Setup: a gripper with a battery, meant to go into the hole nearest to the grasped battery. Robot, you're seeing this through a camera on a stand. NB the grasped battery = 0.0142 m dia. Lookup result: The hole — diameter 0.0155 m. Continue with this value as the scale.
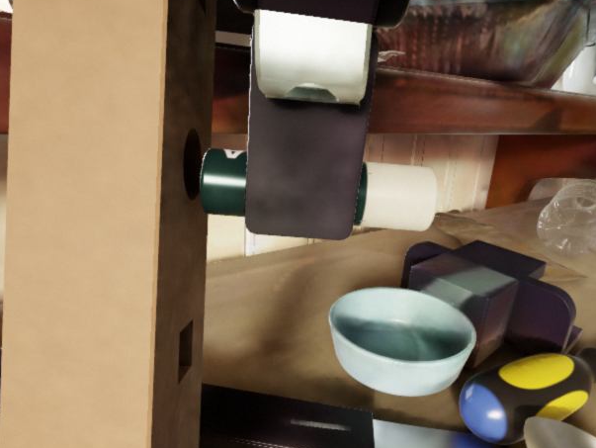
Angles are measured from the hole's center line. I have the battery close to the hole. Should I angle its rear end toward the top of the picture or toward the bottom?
Top

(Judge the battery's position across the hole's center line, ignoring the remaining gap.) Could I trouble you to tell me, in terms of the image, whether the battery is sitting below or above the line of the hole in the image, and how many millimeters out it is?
Below, 3.3 mm

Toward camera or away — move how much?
1.5 mm away from the camera.

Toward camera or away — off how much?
1.5 mm toward the camera.

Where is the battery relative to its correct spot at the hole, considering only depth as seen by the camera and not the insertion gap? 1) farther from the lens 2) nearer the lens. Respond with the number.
2
